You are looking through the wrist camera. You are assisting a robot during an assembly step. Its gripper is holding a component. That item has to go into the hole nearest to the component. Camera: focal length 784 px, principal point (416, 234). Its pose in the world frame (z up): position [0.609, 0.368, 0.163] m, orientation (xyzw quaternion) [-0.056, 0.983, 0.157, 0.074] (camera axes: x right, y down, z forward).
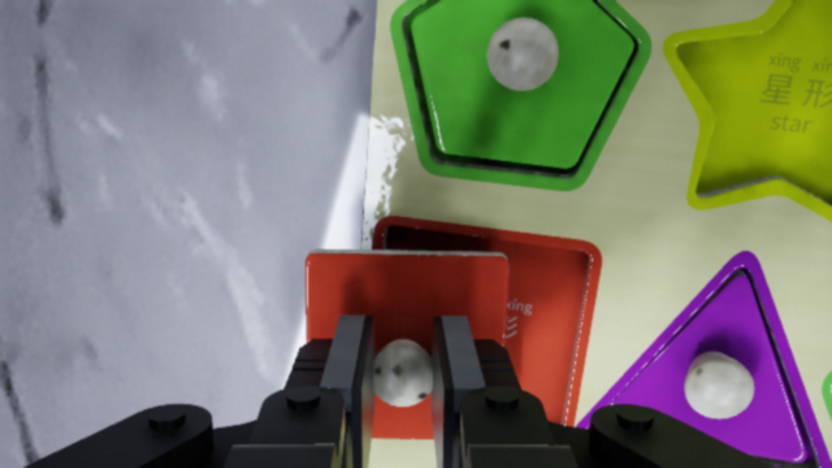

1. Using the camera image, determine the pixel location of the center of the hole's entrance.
(474, 332)

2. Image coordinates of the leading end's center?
(405, 343)

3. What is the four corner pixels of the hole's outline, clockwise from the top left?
(383, 223), (593, 251), (561, 436), (369, 404)

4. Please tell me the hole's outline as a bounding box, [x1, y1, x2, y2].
[369, 223, 593, 436]

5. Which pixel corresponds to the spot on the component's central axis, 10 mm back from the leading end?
(405, 363)

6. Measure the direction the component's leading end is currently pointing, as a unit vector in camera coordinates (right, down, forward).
[0.00, -0.25, 0.97]

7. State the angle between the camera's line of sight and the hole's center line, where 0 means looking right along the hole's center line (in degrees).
25

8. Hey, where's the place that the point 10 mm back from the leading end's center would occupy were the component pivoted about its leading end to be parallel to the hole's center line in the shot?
(396, 365)

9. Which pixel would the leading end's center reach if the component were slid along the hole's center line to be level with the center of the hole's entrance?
(411, 328)

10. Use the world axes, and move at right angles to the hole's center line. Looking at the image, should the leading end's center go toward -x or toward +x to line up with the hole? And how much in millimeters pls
14.0 mm -x

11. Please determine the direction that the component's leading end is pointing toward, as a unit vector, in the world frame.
[0.16, 0.07, -0.98]

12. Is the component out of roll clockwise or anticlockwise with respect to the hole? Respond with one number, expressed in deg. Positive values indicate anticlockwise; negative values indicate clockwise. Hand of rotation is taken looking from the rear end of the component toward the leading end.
4

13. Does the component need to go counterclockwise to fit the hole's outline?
No

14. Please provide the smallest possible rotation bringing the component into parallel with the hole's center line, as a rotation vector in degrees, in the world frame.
[-4, 9, 0]

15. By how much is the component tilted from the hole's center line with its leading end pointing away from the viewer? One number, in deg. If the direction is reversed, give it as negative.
6

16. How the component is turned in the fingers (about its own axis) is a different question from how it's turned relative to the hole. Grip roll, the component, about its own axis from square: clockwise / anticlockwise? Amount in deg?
1° clockwise

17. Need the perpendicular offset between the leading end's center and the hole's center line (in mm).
14.0
